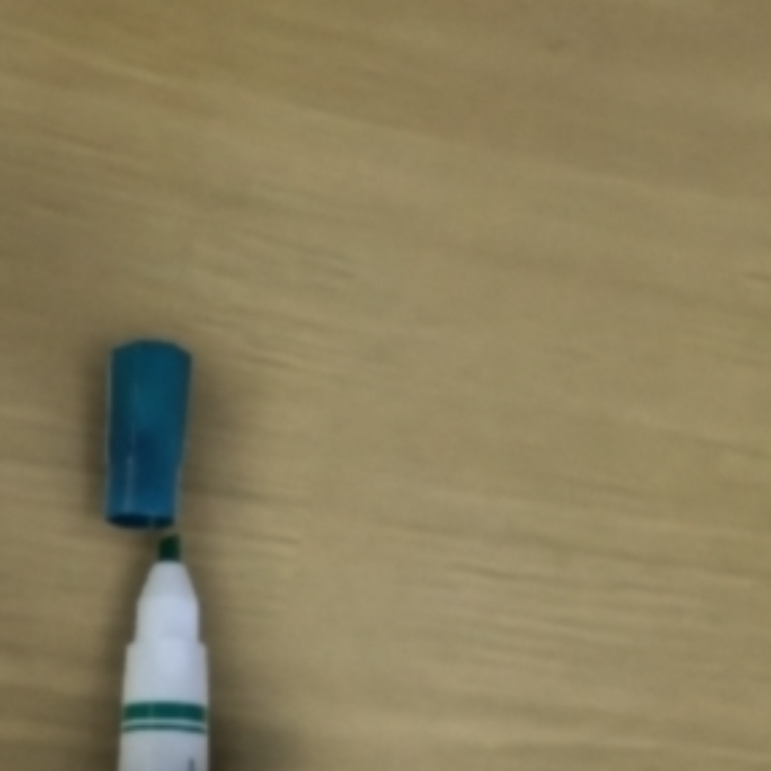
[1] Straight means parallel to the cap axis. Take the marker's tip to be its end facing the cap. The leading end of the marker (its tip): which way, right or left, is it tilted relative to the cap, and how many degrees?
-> Left, 2°
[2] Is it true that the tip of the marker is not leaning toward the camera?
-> Yes
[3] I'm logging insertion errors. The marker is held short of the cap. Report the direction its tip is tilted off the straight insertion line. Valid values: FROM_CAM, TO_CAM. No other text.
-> FROM_CAM
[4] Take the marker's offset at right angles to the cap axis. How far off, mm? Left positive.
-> -6.5 mm
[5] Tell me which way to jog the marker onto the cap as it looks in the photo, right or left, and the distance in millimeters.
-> Left, 6.5 millimeters
